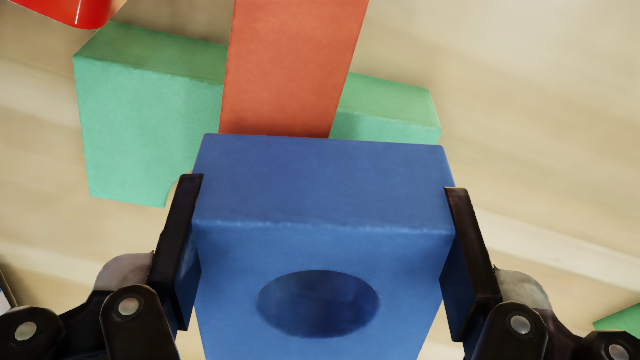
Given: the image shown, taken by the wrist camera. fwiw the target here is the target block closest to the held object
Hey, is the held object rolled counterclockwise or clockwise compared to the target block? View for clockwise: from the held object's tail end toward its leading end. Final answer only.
counterclockwise
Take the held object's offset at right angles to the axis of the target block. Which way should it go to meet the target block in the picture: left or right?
Left
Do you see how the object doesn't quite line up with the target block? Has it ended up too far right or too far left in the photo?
It's ended up too far right.
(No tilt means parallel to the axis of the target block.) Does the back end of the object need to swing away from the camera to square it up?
No
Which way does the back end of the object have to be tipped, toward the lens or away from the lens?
Toward the lens
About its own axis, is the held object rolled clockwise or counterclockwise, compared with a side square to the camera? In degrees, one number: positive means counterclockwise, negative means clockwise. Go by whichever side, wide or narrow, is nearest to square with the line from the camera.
-3.4
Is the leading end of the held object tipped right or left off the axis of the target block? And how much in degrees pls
left, 1.4 degrees
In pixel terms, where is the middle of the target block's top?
(261, 205)
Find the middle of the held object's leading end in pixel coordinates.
(317, 218)
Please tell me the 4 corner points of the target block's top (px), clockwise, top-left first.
(225, 35), (350, 60), (283, 311), (203, 300)
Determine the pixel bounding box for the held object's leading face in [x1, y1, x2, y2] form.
[202, 130, 445, 282]
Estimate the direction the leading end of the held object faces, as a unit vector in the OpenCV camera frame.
[0.00, -0.68, 0.74]
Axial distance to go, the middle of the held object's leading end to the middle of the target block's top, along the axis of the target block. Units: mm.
6 mm
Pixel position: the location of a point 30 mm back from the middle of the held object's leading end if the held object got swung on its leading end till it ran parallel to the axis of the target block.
(315, 284)
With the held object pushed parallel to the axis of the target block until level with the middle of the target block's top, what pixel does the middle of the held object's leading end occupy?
(318, 207)
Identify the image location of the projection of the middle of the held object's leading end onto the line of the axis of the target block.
(259, 216)
